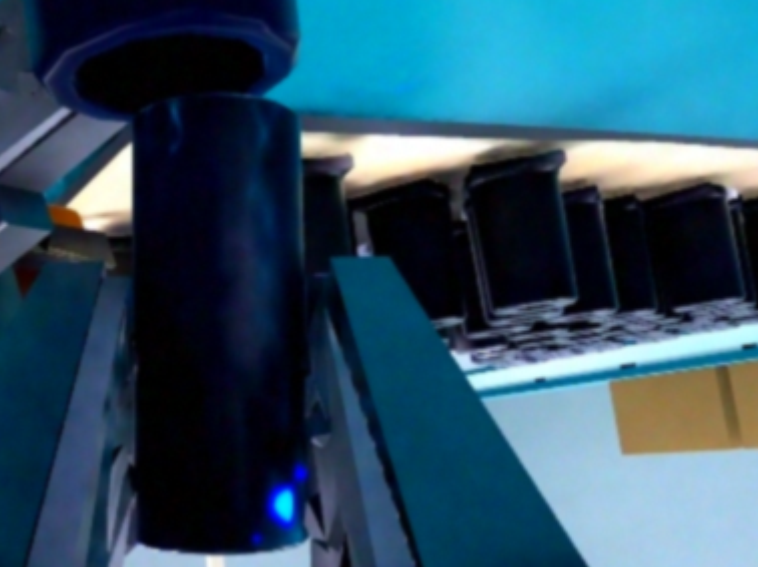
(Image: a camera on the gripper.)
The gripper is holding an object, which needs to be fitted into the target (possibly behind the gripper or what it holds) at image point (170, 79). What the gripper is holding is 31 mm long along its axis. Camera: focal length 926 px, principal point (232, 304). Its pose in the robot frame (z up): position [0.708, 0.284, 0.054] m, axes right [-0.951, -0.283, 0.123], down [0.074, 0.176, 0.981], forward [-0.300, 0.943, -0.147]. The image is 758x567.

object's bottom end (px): (216, 118)
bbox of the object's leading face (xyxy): [131, 90, 300, 142]
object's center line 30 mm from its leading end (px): (222, 528)
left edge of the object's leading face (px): (131, 119)
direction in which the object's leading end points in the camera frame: [-0.02, -0.99, 0.11]
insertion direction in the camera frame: [-0.12, -0.98, 0.15]
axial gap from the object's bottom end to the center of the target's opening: 2.2 mm
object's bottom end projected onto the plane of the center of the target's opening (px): (212, 90)

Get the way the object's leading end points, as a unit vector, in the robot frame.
[-0.09, -0.07, -0.99]

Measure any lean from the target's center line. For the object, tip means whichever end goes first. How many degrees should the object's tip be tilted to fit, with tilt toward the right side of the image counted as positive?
-6.1°

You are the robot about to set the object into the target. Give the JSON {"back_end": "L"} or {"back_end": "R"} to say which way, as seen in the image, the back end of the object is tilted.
{"back_end": "L"}

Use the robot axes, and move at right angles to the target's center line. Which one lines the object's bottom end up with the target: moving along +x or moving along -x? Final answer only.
+x

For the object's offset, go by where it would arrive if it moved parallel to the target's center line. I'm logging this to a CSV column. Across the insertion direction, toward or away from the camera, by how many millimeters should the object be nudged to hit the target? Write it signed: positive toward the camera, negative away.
3.2

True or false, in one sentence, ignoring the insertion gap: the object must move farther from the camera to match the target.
False, it must not move farther from the camera.

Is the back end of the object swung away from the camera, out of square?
Yes

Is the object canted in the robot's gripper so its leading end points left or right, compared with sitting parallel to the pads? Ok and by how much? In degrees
0.0°

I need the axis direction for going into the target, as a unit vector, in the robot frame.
[0.00, 0.00, -1.00]
